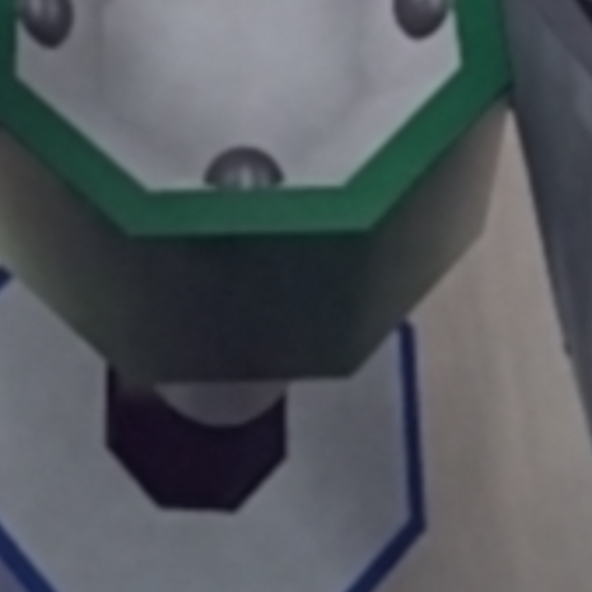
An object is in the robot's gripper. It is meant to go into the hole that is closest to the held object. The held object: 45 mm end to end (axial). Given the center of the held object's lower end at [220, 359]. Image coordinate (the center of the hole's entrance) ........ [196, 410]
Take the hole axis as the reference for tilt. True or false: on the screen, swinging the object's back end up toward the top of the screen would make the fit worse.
True

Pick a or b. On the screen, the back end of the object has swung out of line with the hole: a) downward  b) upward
b

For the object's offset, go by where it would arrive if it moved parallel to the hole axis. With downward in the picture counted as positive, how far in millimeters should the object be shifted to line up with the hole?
+0.6 mm

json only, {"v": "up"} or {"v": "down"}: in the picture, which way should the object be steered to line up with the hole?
{"v": "down"}

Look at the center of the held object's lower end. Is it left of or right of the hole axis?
Left

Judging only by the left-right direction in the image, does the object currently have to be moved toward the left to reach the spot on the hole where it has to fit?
No

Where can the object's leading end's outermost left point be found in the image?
[146, 363]

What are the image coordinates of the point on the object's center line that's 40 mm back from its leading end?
[232, 39]

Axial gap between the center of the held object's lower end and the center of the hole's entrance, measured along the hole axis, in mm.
12.3 mm

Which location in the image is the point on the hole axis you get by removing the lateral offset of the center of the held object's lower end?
[240, 370]

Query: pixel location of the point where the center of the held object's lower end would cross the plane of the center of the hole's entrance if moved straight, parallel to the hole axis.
[177, 400]
